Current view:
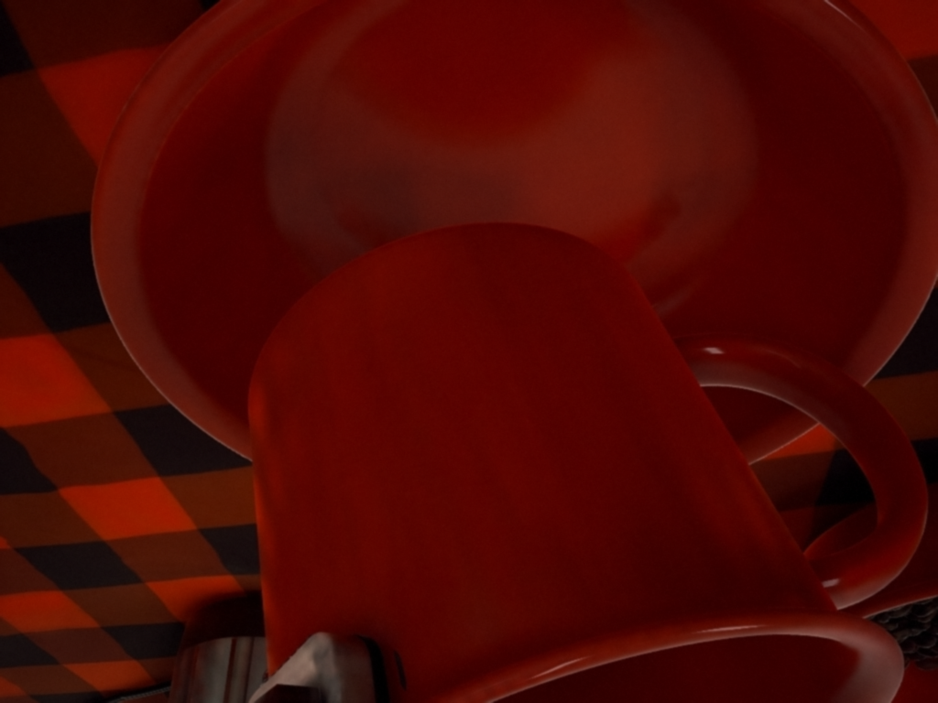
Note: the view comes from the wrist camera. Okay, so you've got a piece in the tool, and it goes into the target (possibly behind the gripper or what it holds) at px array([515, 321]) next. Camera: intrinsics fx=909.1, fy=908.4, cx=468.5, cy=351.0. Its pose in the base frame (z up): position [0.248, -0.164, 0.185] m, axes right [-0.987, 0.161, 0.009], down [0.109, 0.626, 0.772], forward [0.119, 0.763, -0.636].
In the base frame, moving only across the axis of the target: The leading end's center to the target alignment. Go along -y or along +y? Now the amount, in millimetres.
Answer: 1.0 mm -y
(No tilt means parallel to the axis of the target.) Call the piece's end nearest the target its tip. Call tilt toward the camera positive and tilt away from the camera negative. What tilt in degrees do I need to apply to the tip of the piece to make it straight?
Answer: +3°
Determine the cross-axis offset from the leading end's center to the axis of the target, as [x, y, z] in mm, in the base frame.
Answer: [-12.8, -1.0, 0.0]
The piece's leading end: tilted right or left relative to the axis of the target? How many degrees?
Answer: 14 degrees left
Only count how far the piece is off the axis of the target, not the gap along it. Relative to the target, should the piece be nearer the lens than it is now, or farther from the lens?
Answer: Nearer
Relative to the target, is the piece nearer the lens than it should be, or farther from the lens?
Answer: Farther
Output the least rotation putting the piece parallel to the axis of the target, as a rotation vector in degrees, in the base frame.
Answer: [-1, 14, 0]
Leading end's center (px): (453, 374)
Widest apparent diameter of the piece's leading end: 397 px
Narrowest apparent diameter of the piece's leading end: 259 px
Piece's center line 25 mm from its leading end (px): (486, 476)
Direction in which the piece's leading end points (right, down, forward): [-0.25, -0.71, 0.66]
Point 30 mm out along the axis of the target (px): (521, 447)
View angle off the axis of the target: 49 degrees
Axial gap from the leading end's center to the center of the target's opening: 10.9 mm
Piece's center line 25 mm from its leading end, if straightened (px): (452, 485)
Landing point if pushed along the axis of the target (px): (453, 332)
